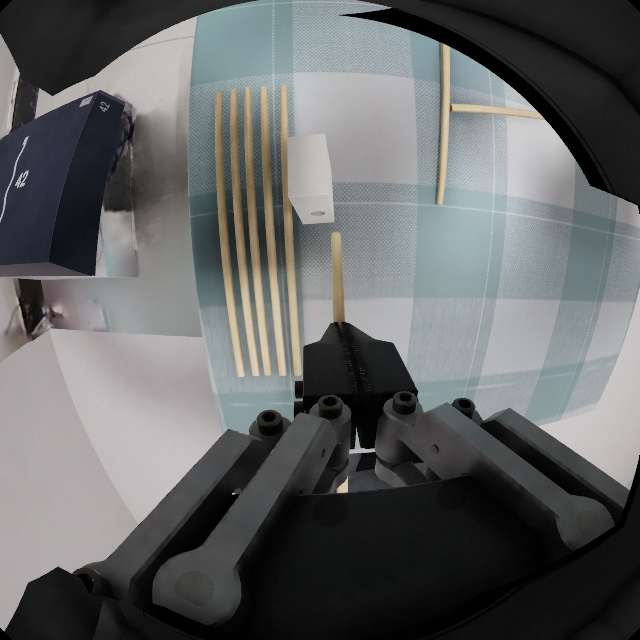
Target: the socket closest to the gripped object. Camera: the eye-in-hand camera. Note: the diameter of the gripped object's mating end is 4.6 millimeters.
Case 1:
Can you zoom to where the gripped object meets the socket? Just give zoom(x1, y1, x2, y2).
zoom(230, 170, 380, 320)
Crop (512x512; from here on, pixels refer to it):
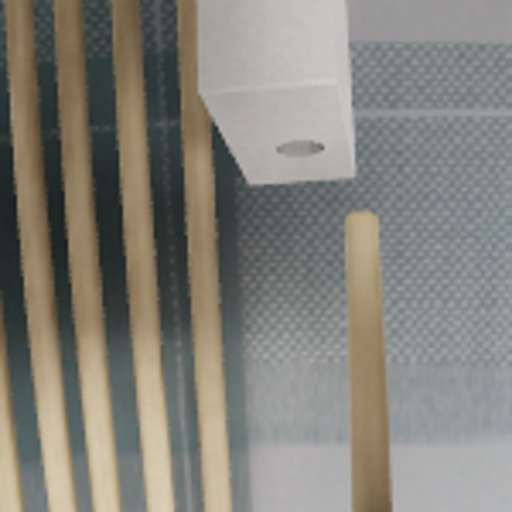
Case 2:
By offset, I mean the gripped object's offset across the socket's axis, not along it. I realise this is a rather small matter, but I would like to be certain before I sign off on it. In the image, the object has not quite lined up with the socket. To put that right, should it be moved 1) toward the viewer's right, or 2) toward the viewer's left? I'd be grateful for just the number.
2
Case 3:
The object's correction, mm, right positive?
-7.4 mm
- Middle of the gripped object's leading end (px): [361, 213]
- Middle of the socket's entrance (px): [300, 148]
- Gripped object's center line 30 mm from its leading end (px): [370, 449]
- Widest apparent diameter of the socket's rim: 49 px
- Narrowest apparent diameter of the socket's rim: 16 px
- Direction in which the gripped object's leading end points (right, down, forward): [-0.03, -1.00, -0.04]
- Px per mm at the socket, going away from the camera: 2.5
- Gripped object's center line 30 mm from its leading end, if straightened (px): [372, 449]
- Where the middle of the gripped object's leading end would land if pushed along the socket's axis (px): [356, 135]
